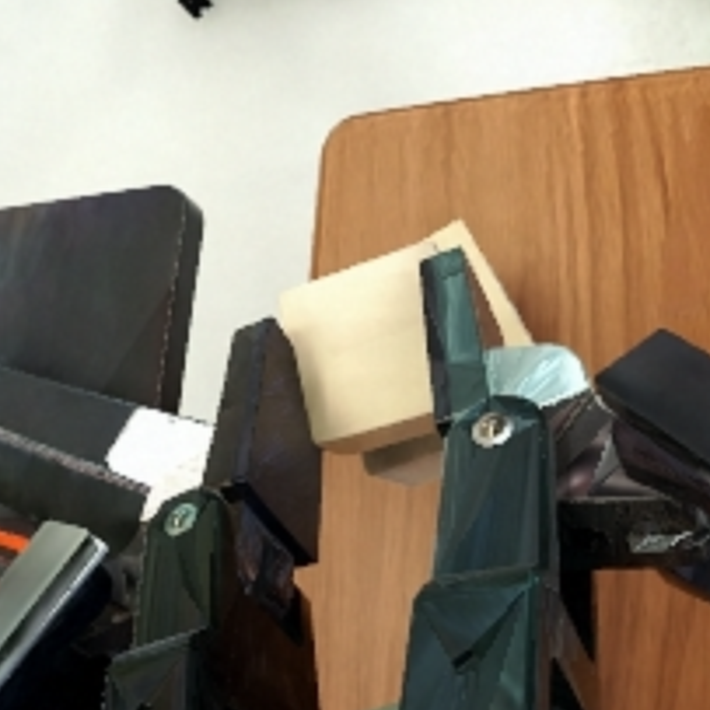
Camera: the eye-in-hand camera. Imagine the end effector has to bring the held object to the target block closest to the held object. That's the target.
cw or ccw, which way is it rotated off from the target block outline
cw

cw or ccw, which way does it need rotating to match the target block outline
ccw
